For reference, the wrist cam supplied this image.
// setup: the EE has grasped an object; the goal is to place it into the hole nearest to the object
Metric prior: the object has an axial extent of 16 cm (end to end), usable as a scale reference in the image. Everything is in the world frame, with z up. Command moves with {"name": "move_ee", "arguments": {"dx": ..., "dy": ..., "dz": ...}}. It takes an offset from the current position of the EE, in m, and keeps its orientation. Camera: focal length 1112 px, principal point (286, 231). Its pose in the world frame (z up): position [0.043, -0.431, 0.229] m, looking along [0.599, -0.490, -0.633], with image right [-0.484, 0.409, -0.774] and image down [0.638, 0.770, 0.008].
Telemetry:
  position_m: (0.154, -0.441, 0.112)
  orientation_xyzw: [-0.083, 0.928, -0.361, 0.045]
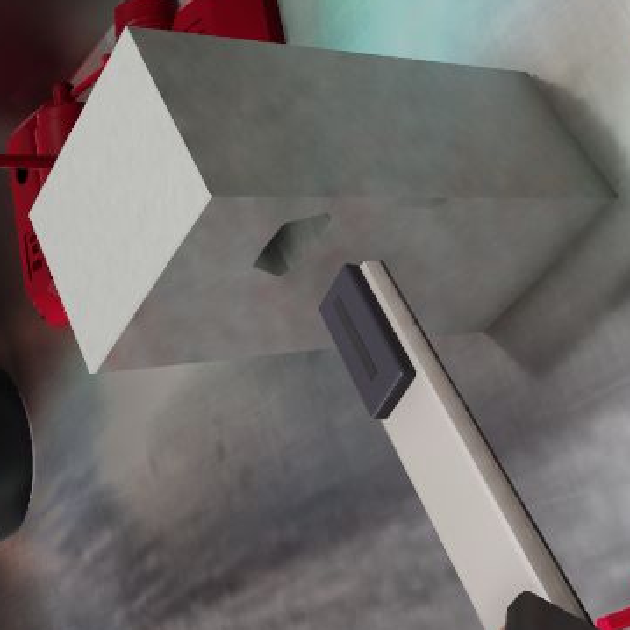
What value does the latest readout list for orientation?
[-0.083, 0.928, -0.361, 0.045]

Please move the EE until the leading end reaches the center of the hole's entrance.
{"name": "move_ee", "arguments": {"dx": 0.005, "dy": -0.014, "dz": 0.004}}
